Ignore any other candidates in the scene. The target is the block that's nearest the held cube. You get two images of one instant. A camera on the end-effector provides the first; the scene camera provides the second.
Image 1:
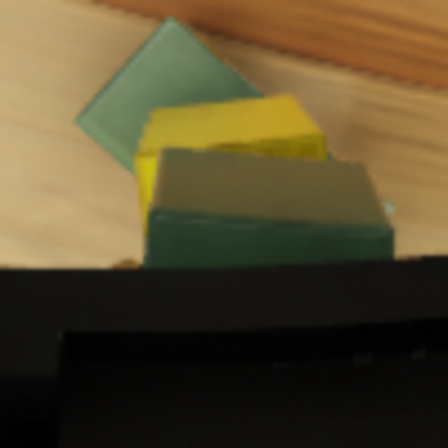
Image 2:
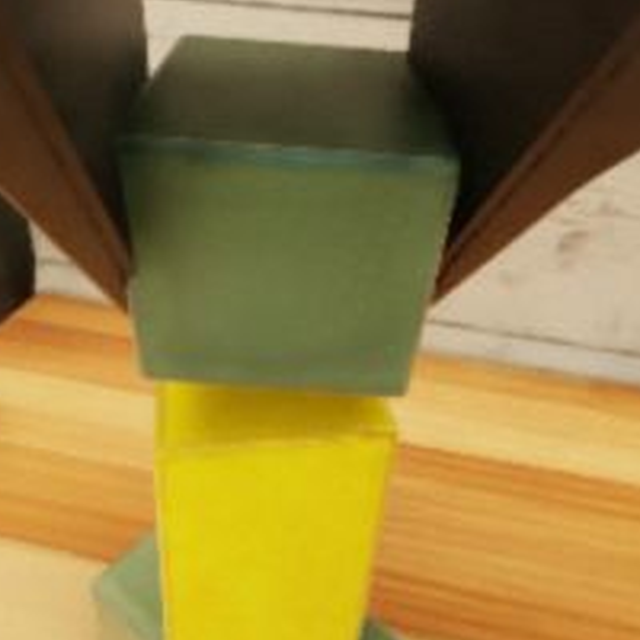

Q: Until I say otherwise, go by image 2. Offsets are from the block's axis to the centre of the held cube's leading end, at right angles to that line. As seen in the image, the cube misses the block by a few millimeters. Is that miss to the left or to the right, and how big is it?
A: To the right, 1.7 mm

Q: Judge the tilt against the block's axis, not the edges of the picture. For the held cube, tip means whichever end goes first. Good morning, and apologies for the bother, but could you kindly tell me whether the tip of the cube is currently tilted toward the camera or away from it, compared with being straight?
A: Away

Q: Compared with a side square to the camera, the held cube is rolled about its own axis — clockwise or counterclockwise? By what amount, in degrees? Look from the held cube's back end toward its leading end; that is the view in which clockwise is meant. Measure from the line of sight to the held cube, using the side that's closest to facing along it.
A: 2 degrees clockwise

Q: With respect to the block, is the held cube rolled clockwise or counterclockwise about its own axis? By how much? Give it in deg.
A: 12 degrees clockwise

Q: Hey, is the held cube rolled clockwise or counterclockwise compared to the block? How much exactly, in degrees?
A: 12 degrees clockwise

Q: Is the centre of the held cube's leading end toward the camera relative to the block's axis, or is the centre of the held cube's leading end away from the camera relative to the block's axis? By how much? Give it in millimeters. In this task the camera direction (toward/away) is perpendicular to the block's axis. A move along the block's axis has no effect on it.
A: 0.2 mm away

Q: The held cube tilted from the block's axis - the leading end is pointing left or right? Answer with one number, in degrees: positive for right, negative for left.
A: 0
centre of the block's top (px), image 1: (240, 235)
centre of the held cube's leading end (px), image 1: (254, 248)
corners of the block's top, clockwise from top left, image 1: (133, 153), (325, 132), (346, 312), (155, 333)
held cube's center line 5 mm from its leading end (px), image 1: (255, 260)
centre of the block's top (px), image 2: (266, 360)
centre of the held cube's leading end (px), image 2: (282, 305)
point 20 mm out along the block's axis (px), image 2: (272, 226)
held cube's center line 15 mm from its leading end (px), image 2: (287, 204)
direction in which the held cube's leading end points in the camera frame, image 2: [-0.07, 0.81, 0.58]
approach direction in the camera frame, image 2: [-0.07, 0.88, 0.46]
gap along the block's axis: 8.8 mm
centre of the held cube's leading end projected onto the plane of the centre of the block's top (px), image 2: (279, 360)
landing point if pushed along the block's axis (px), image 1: (251, 234)
